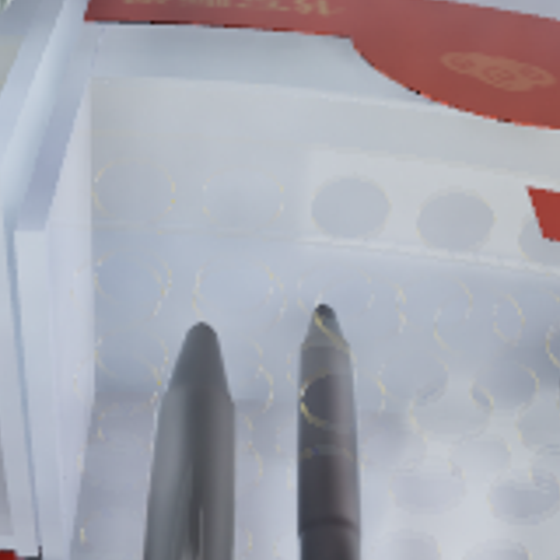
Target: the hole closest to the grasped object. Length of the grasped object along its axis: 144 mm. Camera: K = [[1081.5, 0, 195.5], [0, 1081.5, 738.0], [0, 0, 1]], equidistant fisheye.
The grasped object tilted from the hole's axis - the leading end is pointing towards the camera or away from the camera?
Towards

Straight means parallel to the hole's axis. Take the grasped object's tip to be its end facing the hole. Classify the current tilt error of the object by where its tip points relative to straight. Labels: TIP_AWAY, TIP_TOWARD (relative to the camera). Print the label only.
TIP_TOWARD

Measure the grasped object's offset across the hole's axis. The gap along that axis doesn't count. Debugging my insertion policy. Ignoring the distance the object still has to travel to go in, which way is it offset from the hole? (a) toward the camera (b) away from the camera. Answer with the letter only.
a

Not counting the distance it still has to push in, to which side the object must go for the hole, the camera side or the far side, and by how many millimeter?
To the far side, 3.1 mm.
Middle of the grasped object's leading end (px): (202, 327)
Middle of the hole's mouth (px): (239, 302)
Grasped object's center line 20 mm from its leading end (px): (194, 454)
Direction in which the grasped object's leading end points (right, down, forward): [0.05, -0.96, 0.29]

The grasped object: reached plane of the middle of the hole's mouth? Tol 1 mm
No
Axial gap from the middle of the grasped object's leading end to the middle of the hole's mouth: 10.4 mm
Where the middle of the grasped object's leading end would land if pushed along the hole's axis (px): (205, 283)
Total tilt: 13.9°
